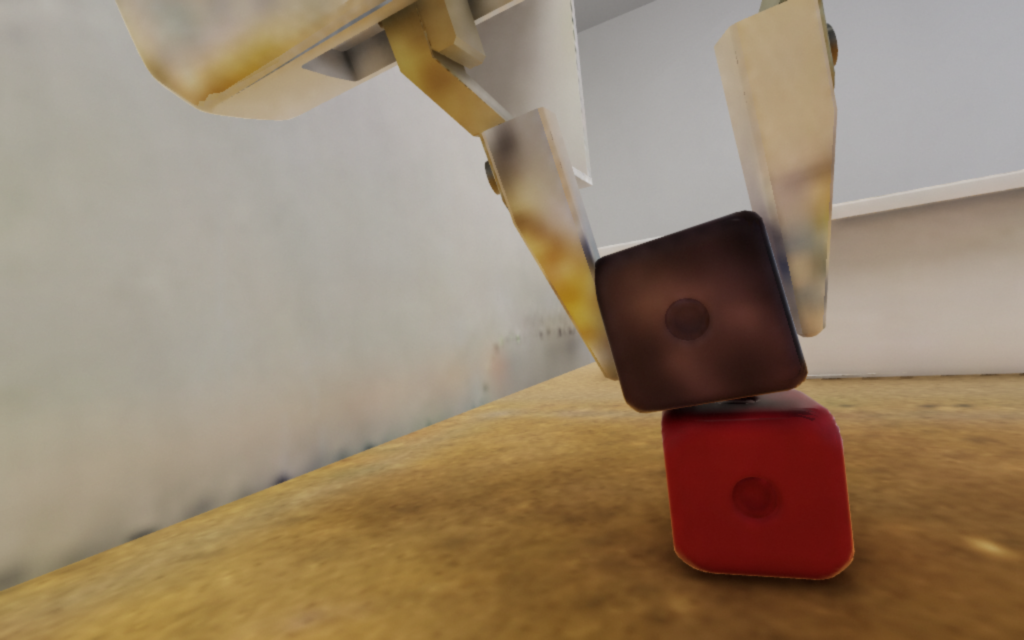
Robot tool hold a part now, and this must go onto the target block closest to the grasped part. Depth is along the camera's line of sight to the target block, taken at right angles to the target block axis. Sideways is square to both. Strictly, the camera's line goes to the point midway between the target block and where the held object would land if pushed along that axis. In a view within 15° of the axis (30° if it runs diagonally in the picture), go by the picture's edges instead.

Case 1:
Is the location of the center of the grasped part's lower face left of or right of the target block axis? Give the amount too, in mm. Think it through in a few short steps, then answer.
Bottom at (719, 387), target block at (735, 399)
Gap along the axis ≈ 3.0 mm
Pushed straight on, it lands at (720, 400)
Its miss has a component of 14.9 px left
Scale that way ≈ 4.74 px/mm
Offset = 14.9 / 4.74 = 3.1 mm
So: left, 3.1 mm

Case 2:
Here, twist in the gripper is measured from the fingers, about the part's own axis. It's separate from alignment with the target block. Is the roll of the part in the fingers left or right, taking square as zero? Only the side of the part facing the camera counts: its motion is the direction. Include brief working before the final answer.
Across its bottom, its midline runs from (646, 400) to (804, 373)
Square in the fingers, that would run from (644, 403) to (801, 370)
So it's rolled about 10° left
So: left

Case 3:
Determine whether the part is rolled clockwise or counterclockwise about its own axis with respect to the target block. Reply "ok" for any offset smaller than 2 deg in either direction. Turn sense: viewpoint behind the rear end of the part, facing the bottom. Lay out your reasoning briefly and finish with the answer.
Across its bottom, its midline runs from (646, 400) to (804, 373)
Matched to the target block, that would run from (644, 403) to (801, 370)
So it's rolled about 10° clockwise
So: clockwise

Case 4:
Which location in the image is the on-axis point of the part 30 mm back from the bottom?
(683, 263)

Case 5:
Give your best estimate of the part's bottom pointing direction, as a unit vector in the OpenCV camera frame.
[0.26, 0.97, -0.05]

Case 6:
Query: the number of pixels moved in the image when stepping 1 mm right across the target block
4.8

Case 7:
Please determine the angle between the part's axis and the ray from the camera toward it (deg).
80 deg

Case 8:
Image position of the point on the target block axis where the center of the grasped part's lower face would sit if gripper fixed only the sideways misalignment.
(734, 386)
